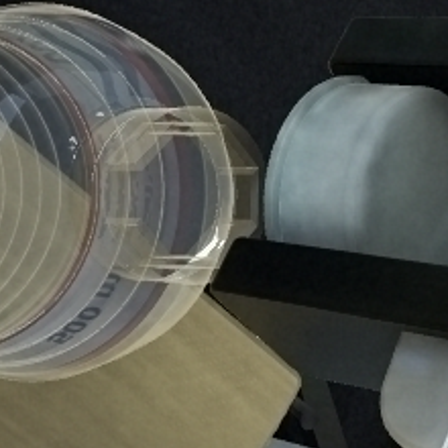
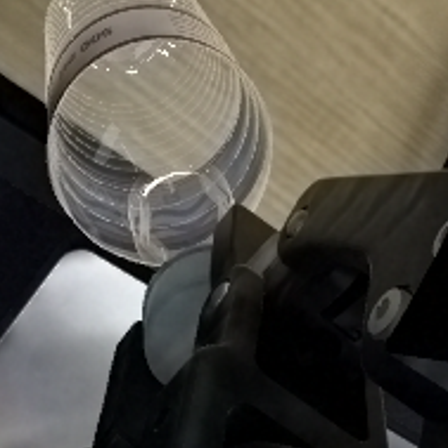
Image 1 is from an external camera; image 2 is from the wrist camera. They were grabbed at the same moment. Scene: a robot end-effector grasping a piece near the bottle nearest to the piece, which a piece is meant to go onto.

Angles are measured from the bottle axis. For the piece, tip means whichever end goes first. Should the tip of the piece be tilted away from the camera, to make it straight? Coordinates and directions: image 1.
Yes
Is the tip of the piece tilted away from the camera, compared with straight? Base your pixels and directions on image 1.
No
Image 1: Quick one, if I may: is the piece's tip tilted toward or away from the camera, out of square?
Toward
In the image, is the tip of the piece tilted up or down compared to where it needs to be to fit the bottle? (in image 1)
up
